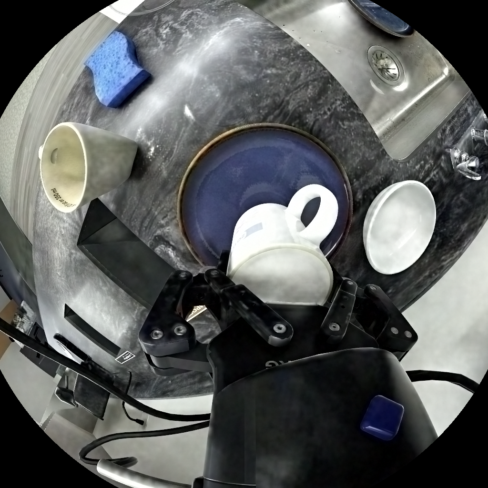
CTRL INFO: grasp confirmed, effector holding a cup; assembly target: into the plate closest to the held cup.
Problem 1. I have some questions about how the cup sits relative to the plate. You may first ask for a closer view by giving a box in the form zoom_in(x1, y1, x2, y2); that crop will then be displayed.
zoom_in(90, 70, 370, 350)
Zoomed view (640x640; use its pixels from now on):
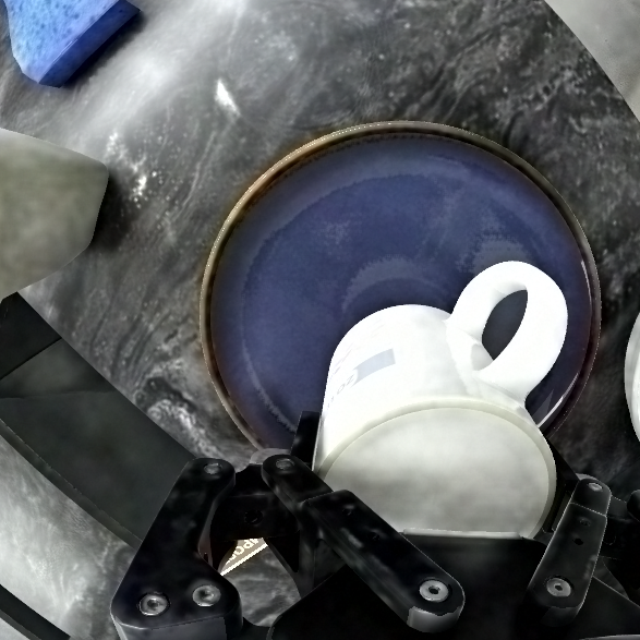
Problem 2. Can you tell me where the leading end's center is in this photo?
[409, 382]
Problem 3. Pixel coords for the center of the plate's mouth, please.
[406, 341]
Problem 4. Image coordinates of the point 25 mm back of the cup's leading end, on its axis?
[414, 406]
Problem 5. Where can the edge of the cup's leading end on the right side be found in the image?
[487, 366]
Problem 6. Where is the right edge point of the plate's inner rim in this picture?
[596, 307]
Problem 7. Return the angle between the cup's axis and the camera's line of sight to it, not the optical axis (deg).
26.0
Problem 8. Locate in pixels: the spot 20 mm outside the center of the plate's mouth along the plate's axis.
[409, 356]
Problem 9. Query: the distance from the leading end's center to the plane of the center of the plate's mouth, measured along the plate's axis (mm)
14.0
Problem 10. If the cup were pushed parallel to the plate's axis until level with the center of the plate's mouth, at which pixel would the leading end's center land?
[407, 370]
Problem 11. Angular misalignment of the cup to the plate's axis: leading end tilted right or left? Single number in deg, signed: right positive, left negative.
-1.1
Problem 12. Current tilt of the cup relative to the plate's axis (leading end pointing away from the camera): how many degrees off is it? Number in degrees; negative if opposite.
+0.2
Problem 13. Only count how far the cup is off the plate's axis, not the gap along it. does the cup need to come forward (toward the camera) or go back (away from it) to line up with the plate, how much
forward, 16.2 mm
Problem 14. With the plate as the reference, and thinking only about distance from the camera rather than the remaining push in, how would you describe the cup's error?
Further from the camera than the target
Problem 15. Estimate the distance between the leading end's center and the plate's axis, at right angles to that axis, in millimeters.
16.4
